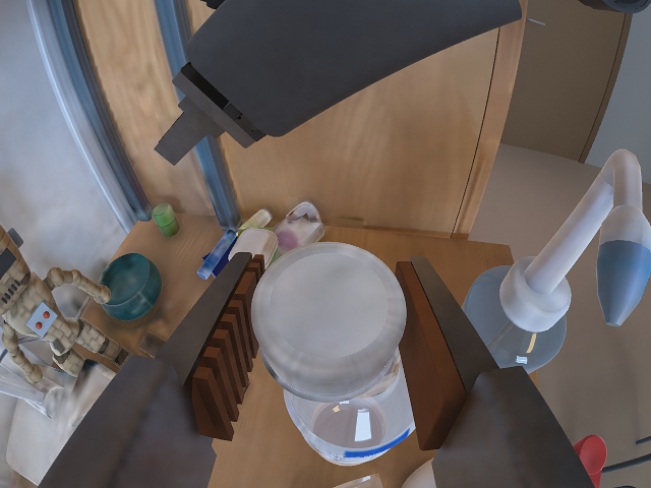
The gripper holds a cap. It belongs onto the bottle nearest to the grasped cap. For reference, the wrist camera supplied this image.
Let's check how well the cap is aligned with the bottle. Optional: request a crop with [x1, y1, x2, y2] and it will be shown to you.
[180, 188, 480, 488]
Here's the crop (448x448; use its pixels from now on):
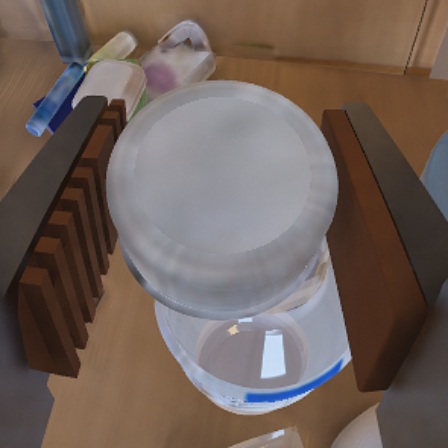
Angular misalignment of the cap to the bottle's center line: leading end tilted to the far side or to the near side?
far side
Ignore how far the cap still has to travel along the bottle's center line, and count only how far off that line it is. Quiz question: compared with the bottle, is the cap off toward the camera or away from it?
Toward it
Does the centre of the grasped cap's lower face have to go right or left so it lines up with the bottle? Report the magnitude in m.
0.0093 m right
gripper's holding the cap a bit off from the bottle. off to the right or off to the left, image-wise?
to the left
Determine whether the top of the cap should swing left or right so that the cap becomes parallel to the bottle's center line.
left
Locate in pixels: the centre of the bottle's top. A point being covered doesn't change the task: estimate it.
x=274, y=240
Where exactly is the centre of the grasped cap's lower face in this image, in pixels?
x=220, y=220
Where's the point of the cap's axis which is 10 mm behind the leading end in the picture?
x=221, y=193
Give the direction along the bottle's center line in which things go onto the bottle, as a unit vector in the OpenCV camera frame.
[0.04, 0.67, 0.74]
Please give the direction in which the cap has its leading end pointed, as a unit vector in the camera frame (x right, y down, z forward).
[-0.01, 0.61, 0.79]
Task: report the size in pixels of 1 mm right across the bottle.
5.1
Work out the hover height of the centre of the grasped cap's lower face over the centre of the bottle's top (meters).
0.0216
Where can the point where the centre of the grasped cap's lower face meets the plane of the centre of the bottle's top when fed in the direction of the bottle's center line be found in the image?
x=224, y=268
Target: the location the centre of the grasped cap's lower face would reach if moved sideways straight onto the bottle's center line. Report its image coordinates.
x=284, y=186
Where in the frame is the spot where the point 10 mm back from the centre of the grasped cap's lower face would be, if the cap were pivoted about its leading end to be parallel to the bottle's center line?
x=217, y=187
